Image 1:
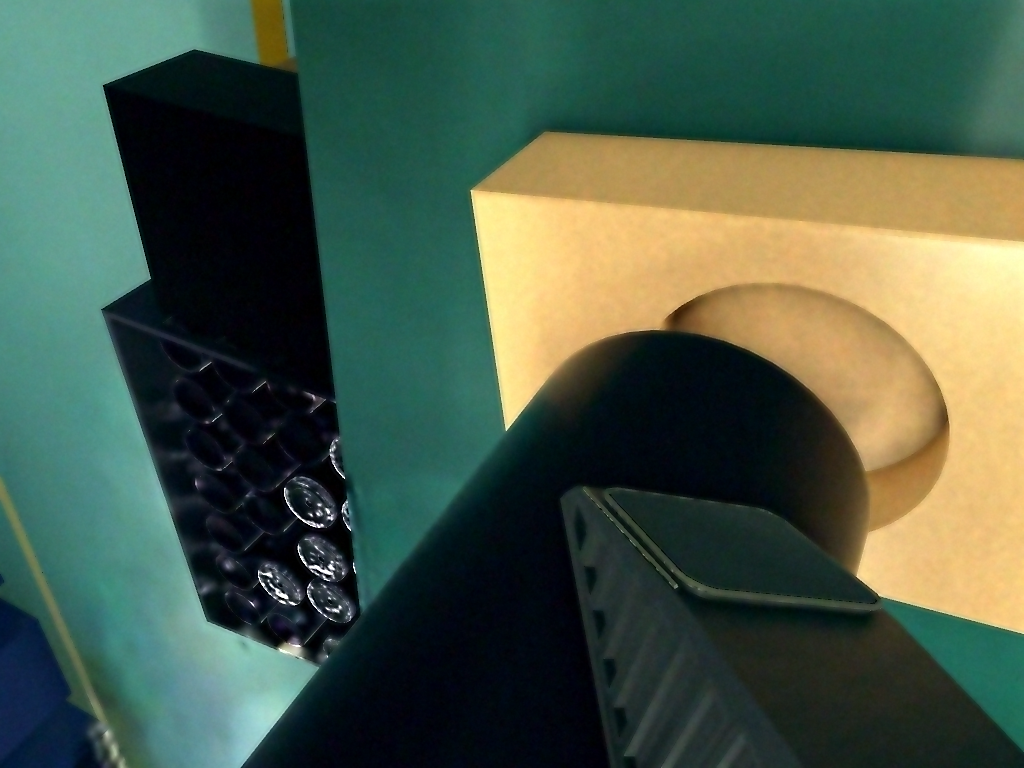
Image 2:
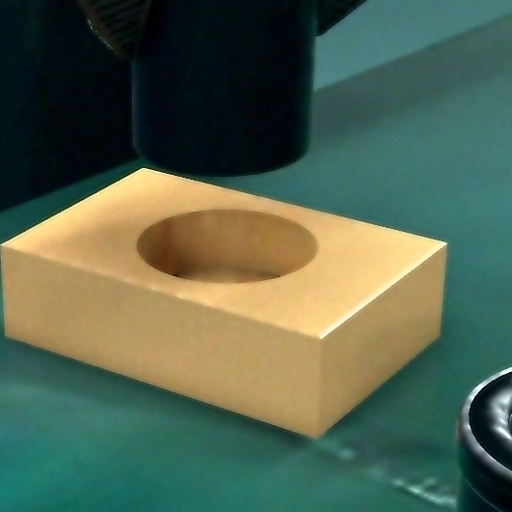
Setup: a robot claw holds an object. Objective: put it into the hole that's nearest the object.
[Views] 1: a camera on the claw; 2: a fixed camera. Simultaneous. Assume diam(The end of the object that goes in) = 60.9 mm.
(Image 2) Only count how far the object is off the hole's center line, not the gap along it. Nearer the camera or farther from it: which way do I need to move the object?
Nearer the camera.
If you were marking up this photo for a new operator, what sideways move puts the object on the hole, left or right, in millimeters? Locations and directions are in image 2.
Right, 2.2 mm
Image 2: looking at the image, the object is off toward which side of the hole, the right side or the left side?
the left side
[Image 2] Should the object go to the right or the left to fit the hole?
It should go to the right.
